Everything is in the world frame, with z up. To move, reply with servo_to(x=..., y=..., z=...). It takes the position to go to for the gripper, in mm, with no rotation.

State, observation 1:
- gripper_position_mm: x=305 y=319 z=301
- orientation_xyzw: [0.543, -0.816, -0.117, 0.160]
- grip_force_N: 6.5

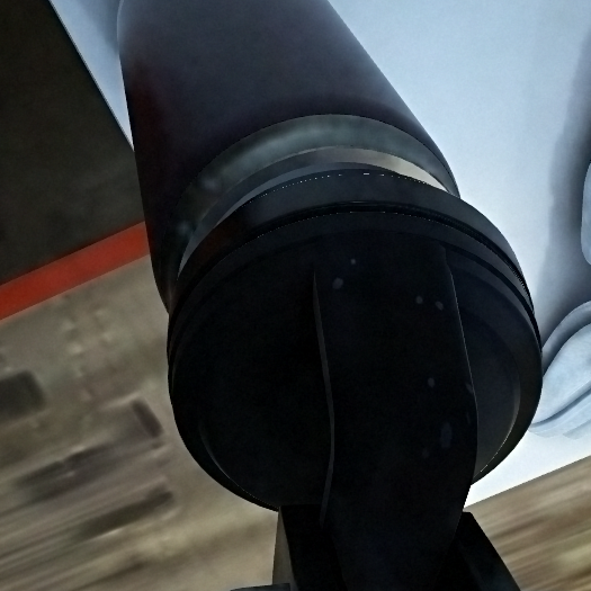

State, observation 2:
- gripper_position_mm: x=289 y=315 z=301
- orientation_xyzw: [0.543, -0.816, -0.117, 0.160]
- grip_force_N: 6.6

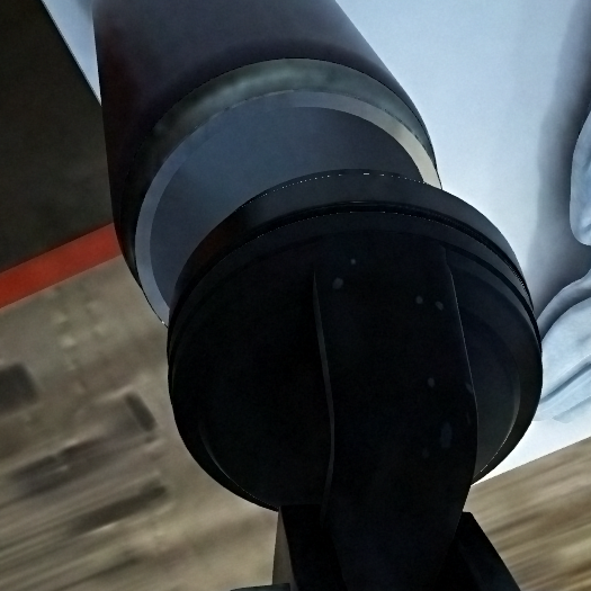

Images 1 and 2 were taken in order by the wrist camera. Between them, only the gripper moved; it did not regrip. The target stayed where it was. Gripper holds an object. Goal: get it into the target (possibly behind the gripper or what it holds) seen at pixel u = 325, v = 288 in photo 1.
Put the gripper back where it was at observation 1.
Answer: servo_to(x=305, y=319, z=301)
